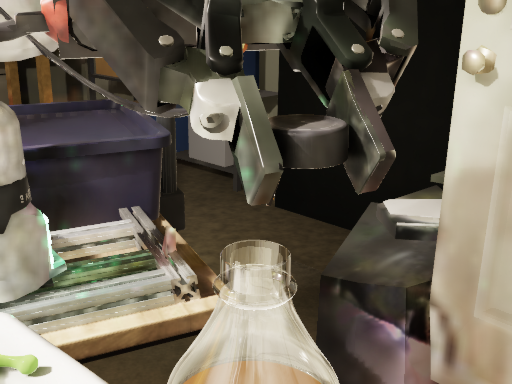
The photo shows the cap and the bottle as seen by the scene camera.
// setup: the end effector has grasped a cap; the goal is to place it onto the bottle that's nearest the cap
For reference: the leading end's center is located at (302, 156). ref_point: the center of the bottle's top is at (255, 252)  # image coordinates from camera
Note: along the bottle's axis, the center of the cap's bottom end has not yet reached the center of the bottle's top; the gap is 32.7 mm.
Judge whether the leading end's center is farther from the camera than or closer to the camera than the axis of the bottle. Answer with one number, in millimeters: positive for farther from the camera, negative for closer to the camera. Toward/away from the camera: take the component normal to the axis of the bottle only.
7
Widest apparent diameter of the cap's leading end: 90 px
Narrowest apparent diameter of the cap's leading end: 24 px
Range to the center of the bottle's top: 20.5 cm
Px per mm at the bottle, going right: 2.9
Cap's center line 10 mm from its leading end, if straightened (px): (303, 127)
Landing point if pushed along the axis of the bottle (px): (298, 246)
